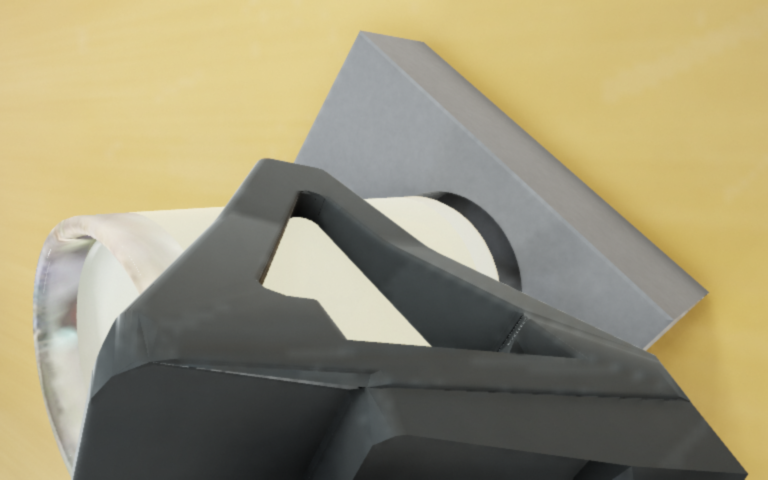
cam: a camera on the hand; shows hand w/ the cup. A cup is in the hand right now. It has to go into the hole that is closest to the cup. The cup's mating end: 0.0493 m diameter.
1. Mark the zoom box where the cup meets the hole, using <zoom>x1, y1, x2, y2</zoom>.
<zoom>290, 90, 610, 410</zoom>
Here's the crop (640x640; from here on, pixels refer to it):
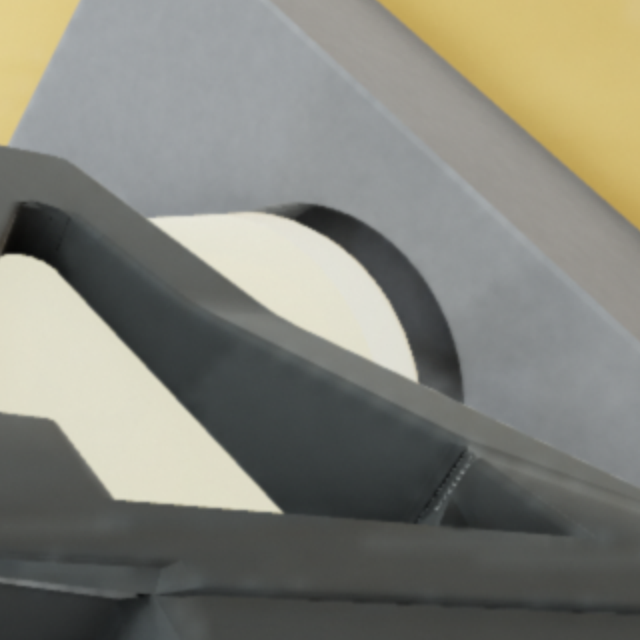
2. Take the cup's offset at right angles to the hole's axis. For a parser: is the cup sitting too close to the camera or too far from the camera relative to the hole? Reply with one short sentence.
It is too close to the camera.
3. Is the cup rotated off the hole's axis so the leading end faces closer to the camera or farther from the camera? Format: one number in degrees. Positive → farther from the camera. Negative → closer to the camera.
-3
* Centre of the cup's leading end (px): [273, 392]
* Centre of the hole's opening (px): [299, 383]
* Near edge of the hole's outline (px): [452, 335]
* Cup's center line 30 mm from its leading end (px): [108, 441]
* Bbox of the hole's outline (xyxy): [162, 202, 463, 560]
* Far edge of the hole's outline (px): [172, 424]
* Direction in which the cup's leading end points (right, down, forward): [0.67, -0.13, 0.73]
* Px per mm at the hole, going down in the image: 7.2
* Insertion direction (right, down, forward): [0.64, -0.13, 0.76]
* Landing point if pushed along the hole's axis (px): [315, 379]
